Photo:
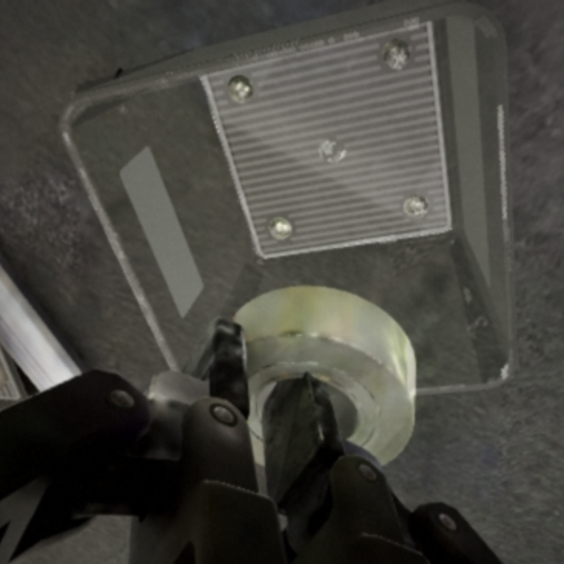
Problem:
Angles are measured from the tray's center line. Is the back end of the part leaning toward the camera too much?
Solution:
No
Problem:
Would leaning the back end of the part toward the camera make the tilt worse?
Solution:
No
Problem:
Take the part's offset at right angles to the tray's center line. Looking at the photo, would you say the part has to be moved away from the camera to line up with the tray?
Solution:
No
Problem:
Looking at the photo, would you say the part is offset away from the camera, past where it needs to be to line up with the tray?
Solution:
Yes
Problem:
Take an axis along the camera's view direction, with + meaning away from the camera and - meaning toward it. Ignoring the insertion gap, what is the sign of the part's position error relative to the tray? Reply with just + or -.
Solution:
+
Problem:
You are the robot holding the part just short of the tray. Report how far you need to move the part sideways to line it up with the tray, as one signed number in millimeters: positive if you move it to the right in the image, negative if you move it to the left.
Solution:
-7.7 mm
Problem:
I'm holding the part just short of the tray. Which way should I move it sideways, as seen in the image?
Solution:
Left.
